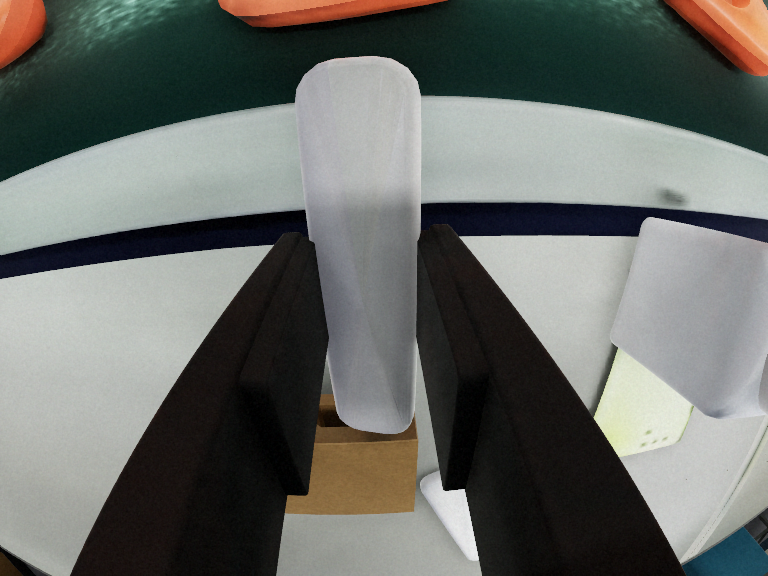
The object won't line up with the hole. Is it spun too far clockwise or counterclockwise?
It's spun 13° too far clockwise.

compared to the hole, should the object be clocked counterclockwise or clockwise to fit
counterclockwise

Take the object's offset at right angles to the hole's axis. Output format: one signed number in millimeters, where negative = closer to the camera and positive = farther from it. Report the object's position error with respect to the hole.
-10.5

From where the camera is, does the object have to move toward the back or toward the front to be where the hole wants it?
back

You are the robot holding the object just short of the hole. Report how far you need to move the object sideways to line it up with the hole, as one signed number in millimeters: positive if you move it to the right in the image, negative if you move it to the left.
-6.8 mm

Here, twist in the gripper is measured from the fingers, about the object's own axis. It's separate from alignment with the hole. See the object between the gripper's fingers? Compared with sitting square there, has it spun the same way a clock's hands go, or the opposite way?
It has spun the same way as a clock's hands, by 13°.
